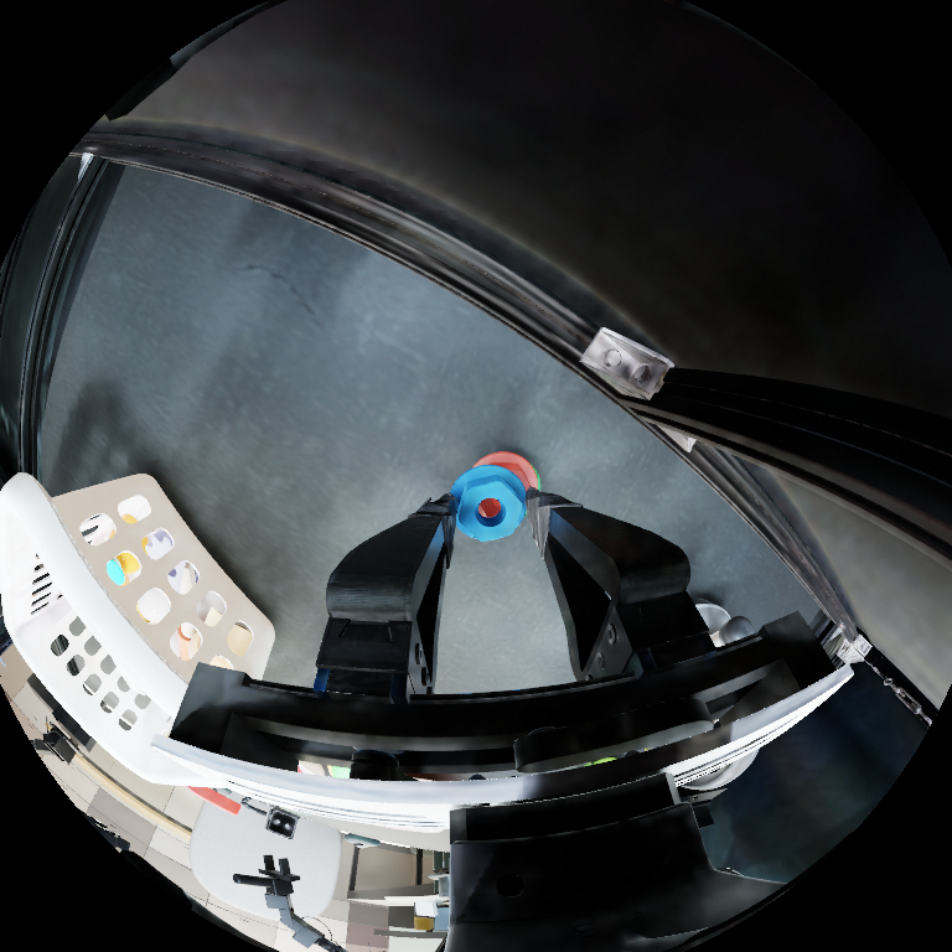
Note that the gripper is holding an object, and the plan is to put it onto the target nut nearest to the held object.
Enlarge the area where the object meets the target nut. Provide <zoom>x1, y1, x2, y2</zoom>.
<zoom>430, 410, 590, 570</zoom>
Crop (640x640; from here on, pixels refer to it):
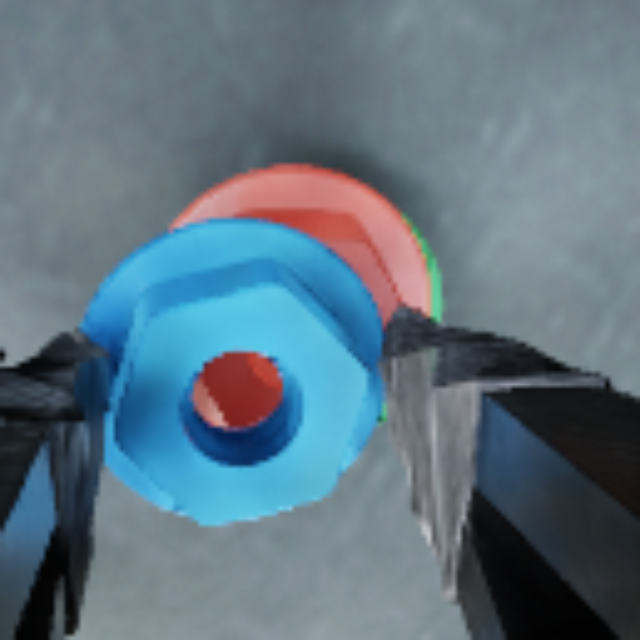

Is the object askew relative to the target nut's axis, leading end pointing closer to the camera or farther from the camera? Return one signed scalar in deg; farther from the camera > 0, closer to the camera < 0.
4

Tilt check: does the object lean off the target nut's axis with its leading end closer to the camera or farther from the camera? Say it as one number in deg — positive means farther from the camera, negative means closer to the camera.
4

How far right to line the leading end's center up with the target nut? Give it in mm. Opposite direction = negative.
8.2

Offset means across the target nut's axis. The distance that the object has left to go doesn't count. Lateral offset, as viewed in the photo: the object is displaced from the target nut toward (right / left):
Left

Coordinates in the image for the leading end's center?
[231, 370]

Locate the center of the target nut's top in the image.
[301, 341]

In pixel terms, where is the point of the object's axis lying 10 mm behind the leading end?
[239, 400]

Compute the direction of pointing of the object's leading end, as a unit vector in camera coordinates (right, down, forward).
[-0.06, -0.24, 0.97]

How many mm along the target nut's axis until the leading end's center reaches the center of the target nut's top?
3.3 mm
